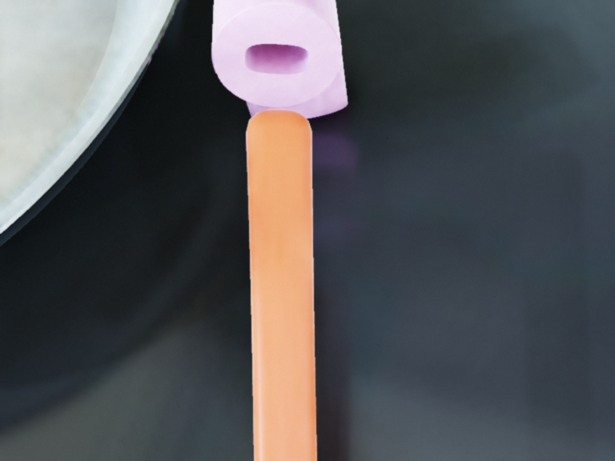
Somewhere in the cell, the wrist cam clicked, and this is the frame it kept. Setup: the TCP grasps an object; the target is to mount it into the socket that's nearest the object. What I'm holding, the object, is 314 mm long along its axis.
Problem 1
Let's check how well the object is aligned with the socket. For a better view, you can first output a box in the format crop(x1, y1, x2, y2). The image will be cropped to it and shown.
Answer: crop(80, 0, 450, 370)
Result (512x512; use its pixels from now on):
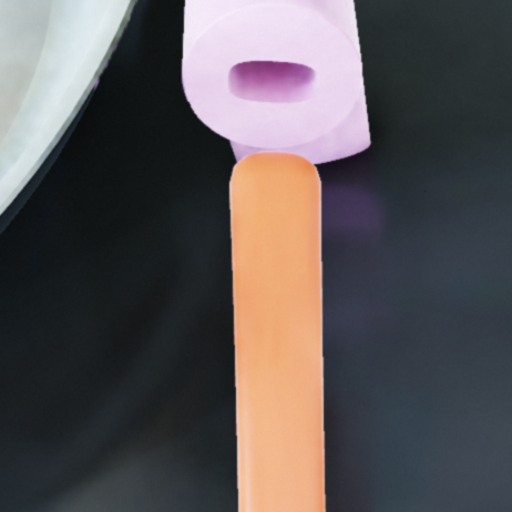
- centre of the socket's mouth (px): (272, 82)
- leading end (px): (274, 155)
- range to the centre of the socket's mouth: 20.0 cm
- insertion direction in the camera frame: [-0.05, -0.79, 0.61]
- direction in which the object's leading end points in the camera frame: [-0.03, -0.95, 0.30]
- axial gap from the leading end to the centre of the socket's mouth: 20.7 mm
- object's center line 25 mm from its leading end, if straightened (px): (279, 258)
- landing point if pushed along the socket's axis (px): (271, 82)
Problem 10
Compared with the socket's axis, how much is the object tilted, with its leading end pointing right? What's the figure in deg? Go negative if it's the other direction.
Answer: 1
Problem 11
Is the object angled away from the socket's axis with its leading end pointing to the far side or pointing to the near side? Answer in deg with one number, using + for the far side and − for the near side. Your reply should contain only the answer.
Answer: -20
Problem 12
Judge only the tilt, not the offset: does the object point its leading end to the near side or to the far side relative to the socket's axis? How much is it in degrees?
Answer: 20 degrees to the near side
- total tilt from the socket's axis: 20 degrees
